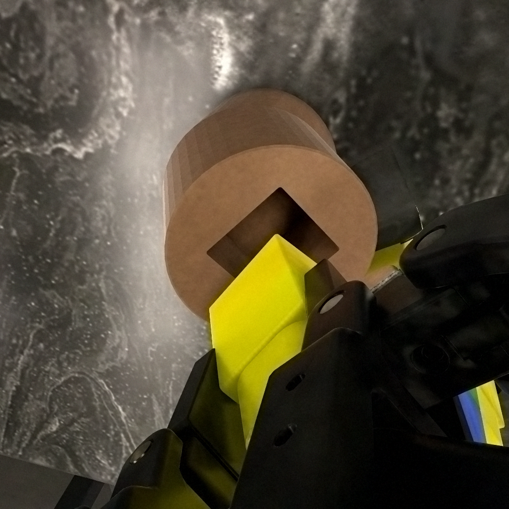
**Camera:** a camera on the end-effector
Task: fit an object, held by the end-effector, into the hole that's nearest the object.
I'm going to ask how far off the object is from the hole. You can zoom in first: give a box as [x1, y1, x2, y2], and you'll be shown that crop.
[100, 130, 360, 390]
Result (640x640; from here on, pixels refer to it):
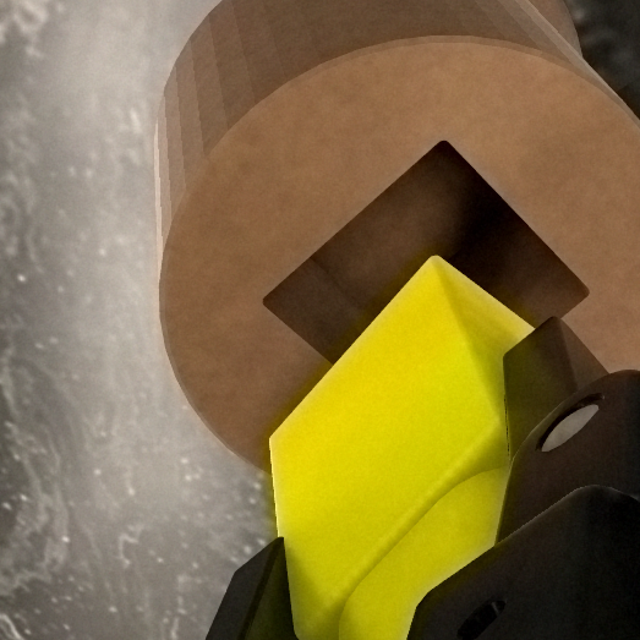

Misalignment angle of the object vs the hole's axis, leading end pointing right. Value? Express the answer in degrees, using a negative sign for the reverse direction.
1

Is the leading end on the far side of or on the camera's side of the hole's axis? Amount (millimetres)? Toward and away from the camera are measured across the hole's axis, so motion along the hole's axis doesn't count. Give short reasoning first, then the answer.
Leading end at (444, 415), hole at (429, 296)
Gap along the axis ≈ 19.4 mm
Pushed straight in, it lands at (414, 334)
Its miss has a component of 29.8 px away from the camera
Scale that way ≈ 6.36 px/mm
Offset = 29.8 / 6.36 = 4.7 mm
So: 4.7 mm to the far side

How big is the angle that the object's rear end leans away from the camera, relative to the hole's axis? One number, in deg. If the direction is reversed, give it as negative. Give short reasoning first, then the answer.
If it were straight, the object would be seen about 37° from end-on
It's seen about 32° from end-on
Its rear end leans 37 - 32 = 5° towards the camera, so its leading end points away from the camera
So: -5

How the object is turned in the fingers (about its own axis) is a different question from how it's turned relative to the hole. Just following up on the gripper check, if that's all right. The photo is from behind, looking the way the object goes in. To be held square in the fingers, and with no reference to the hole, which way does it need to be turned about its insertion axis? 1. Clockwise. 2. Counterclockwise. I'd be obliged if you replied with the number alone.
1

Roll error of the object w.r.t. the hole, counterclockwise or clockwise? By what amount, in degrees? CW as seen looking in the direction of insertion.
7° counterclockwise
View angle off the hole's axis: 31°
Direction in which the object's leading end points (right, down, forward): [-0.13, -0.42, 0.90]
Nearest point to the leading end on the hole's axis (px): (462, 375)
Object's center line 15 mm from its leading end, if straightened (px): (473, 491)
